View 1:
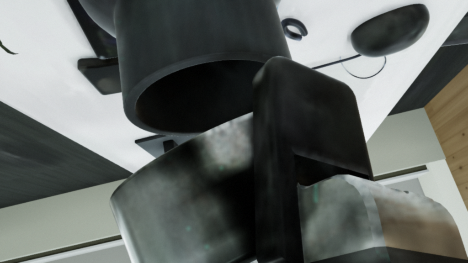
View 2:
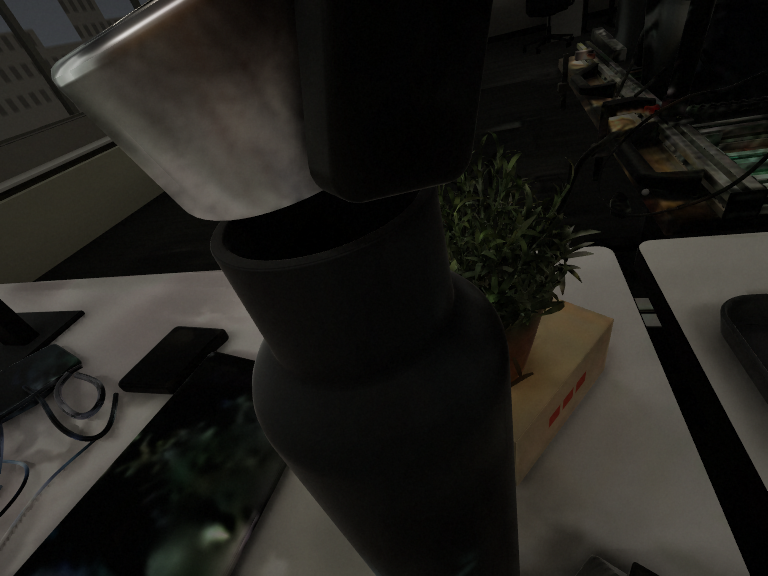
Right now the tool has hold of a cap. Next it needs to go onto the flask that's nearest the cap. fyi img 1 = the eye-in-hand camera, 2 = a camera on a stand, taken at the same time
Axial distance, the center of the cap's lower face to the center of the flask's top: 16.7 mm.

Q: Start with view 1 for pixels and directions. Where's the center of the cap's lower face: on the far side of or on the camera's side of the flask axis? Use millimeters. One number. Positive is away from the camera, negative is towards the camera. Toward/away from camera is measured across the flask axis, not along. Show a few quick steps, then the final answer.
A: View 1: leading end at (219, 156), flask at (213, 103)
View 2: leading end at (311, 112), flask at (321, 200)
Let g be the gap along the axis, d the offset away from view 1's camera, and s the offset to the right in view 1
s ≈ -1.3 mm
In view 1 it looks 13.5 mm out along the axis: 0.9 g + 0.43 d = 13.5
In view 2 it looks 3.7 mm across the axis (right is positive): -0.82 d - 0.57 s = 3.7
Solving: g = 16.7 mm, d = -3.6 mm
Answer: -3.6
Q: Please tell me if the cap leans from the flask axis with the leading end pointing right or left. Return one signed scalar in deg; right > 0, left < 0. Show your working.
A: Leading end at (219, 156)
20 mm back along its center line: (254, 230)
If it were straight, that would be at (235, 237)
The difference has a component of 20.3 px right
At about 4.23 px/mm, that's 20.3 / 4.23 = 4.8 mm
Its rear end leans asin(4.8 / 20) = 14° that way, so its leading end points left
Answer: -14
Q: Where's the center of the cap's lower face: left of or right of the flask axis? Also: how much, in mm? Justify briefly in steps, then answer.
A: Leading end at (219, 156), flask at (213, 103)
Gap along the axis ≈ 16.7 mm
Pushed straight on, it lands at (207, 98)
Its miss has a component of 4.9 px left
Scale that way ≈ 3.65 px/mm
Offset = 4.9 / 3.65 = 1.3 mm
Answer: left, 1.3 mm
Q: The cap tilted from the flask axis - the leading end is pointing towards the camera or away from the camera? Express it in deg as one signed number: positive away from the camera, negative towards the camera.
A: -6
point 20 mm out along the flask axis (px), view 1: (227, 171)
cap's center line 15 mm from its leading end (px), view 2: (259, 21)
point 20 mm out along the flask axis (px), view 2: (283, 98)
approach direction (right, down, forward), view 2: [0.23, 0.77, 0.60]
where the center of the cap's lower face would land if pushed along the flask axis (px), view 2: (338, 196)
